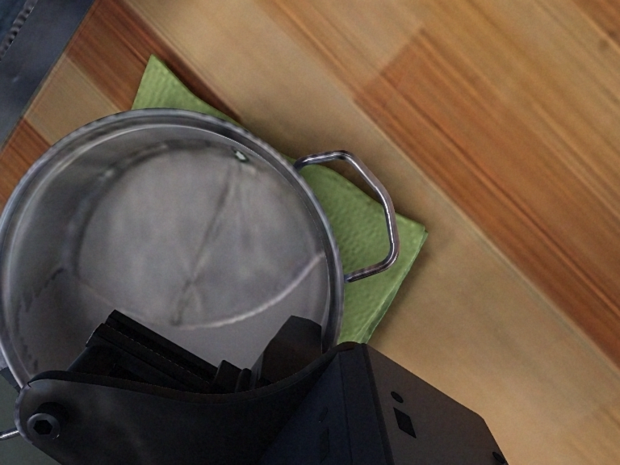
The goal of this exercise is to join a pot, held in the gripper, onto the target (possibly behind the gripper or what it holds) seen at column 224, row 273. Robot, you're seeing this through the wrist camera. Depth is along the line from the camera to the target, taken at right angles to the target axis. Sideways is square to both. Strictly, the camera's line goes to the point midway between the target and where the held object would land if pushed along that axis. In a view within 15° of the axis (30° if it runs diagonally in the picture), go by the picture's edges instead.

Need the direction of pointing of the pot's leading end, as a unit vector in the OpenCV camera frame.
[0.08, -0.07, 0.99]

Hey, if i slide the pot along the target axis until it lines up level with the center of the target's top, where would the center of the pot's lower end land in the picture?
(212, 264)

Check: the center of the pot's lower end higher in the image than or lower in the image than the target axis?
higher

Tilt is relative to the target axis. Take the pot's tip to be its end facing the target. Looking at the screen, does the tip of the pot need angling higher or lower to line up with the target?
Higher

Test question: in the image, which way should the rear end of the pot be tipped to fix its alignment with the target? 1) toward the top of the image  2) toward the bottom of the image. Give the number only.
2

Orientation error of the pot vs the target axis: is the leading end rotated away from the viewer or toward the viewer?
away

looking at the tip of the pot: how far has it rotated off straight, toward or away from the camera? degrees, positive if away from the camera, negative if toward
+13.8°

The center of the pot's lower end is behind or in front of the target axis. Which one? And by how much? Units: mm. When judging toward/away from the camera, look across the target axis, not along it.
1.8 mm behind

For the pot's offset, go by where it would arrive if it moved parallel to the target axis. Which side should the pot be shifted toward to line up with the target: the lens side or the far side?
the lens side
